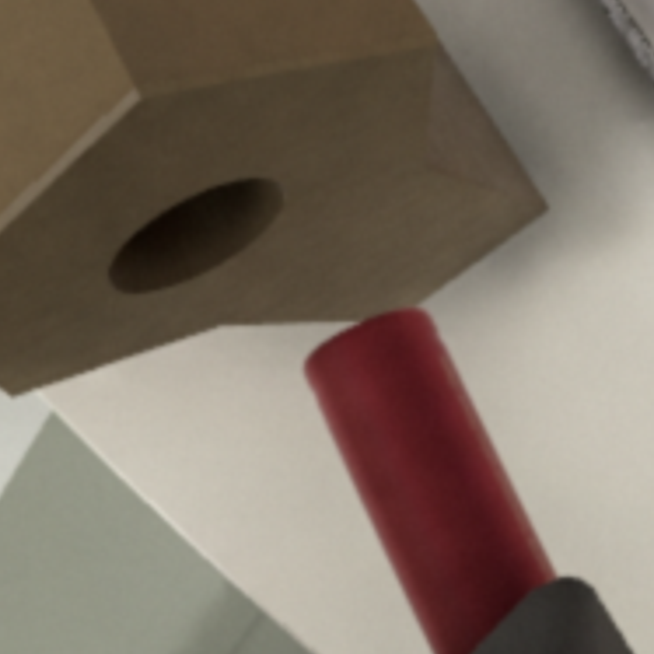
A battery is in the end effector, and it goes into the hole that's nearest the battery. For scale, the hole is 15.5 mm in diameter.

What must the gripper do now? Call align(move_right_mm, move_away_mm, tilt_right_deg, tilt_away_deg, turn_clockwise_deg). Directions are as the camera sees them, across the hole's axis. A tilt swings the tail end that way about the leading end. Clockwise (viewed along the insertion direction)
align(-7.2, 2.3, 6, 0, 0)
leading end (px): (362, 333)
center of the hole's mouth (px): (198, 238)
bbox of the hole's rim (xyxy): [108, 178, 285, 293]
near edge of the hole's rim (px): (175, 204)
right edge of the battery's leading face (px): (427, 303)
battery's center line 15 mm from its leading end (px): (451, 523)
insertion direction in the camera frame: [-0.52, -0.83, 0.21]
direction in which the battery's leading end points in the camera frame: [-0.43, -0.87, 0.22]
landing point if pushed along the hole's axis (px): (274, 181)
